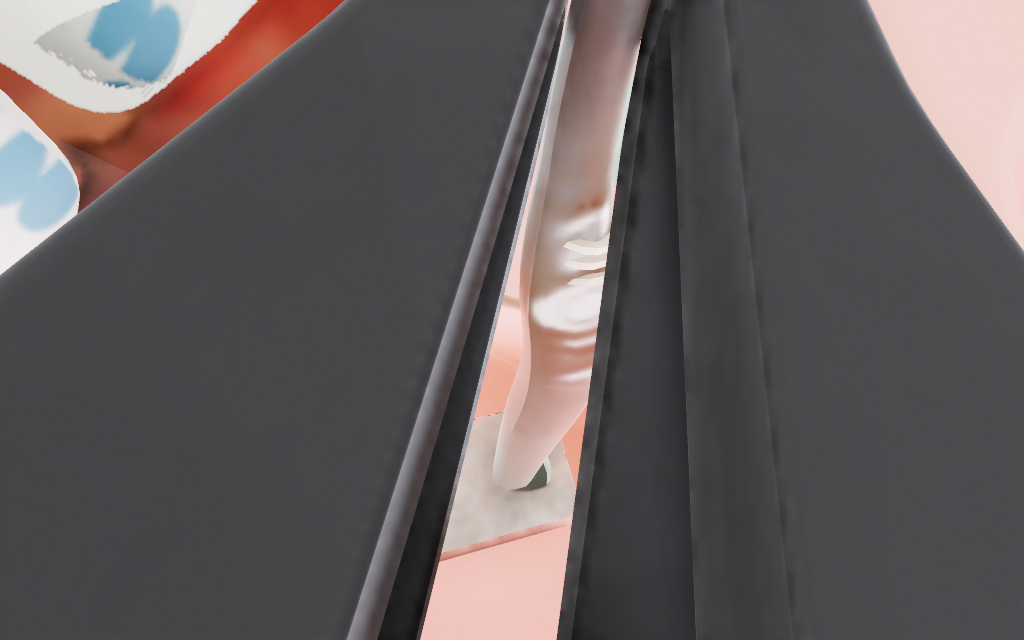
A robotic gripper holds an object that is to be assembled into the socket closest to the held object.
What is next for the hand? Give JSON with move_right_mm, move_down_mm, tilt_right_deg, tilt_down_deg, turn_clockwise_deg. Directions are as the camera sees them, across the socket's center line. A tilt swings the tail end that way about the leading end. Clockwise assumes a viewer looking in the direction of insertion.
{"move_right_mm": 3.2, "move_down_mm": -1.4, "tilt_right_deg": -1, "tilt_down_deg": 4, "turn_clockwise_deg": 0}

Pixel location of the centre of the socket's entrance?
(526, 469)

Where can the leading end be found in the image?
(512, 472)

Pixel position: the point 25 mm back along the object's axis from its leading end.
(521, 444)

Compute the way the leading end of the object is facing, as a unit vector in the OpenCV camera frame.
[-0.07, 0.36, 0.93]

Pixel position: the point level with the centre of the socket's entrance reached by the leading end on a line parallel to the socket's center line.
(511, 476)
